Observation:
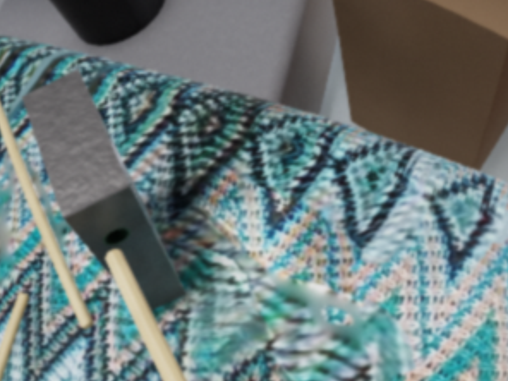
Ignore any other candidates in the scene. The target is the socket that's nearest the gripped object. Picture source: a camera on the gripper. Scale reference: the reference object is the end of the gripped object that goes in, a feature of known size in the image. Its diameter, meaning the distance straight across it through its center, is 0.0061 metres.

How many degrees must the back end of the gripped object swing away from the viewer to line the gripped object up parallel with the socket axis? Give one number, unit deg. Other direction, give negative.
-1.5
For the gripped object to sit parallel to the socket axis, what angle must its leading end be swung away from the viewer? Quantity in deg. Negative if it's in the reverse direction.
+1.5
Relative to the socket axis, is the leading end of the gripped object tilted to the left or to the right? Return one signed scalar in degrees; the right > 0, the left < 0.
-2.2
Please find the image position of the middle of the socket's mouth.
(116, 236)
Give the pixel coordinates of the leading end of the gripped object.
(112, 252)
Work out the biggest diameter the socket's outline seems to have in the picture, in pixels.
25 px
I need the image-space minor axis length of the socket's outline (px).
12 px
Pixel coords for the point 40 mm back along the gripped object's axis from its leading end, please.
(164, 361)
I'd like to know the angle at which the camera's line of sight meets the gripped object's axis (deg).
63.4°
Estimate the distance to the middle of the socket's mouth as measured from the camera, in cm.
18.6 cm
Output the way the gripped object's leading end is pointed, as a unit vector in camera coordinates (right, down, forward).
[-0.47, -0.83, 0.30]
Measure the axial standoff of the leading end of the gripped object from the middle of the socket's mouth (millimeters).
6.1 mm
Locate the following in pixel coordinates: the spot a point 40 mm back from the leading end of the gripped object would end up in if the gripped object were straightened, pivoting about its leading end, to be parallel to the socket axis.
(159, 362)
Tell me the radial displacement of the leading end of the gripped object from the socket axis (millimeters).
4.0 mm
